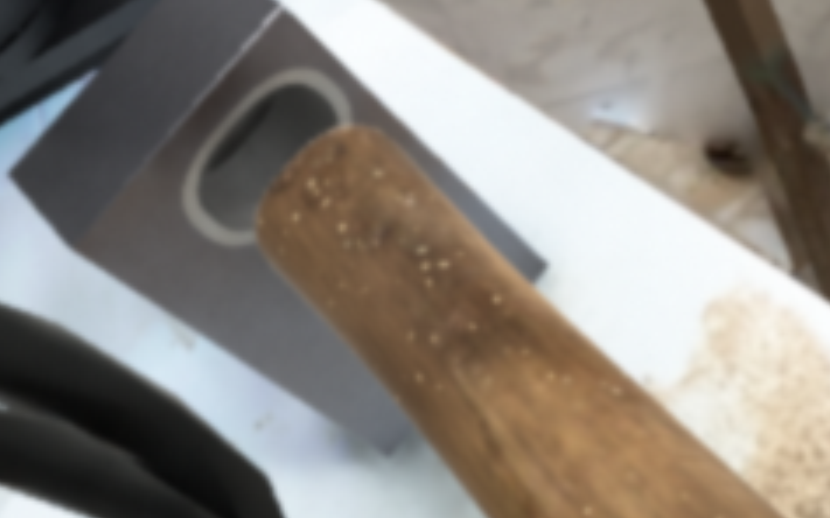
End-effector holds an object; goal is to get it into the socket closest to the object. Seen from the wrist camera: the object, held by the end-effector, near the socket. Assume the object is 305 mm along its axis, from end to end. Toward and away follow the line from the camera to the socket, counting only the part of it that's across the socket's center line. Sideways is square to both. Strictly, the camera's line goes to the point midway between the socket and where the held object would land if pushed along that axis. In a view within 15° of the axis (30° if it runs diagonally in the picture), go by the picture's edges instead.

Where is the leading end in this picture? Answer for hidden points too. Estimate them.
[318, 187]

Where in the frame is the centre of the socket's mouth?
[269, 158]

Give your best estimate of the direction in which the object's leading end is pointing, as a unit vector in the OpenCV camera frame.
[-0.45, -0.38, 0.81]

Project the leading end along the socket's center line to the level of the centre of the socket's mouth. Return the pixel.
[271, 147]

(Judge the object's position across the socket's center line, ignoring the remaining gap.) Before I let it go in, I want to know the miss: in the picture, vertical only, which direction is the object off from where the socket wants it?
Up

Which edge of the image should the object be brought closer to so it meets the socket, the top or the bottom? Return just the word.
bottom

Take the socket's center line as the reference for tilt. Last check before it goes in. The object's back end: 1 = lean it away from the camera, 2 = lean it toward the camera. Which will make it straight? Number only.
1

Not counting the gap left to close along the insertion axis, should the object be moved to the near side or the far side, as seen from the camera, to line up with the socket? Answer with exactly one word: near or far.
far

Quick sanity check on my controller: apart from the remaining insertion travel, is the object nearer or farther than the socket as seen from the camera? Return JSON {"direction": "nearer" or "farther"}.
{"direction": "nearer"}
